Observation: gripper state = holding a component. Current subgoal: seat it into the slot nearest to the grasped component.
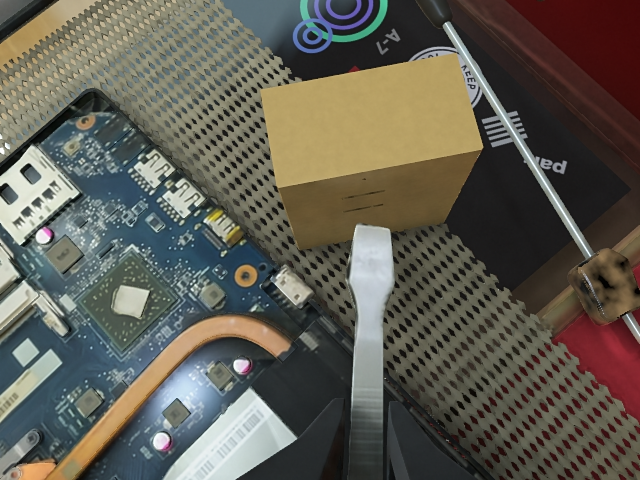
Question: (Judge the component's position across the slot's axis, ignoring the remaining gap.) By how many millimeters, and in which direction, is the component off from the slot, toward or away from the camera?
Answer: 3.6 mm toward the camera

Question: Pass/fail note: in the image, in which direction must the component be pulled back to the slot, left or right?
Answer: Left

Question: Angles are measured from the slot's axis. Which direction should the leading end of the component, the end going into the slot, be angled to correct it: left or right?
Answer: left

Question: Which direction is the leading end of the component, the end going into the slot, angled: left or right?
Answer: right
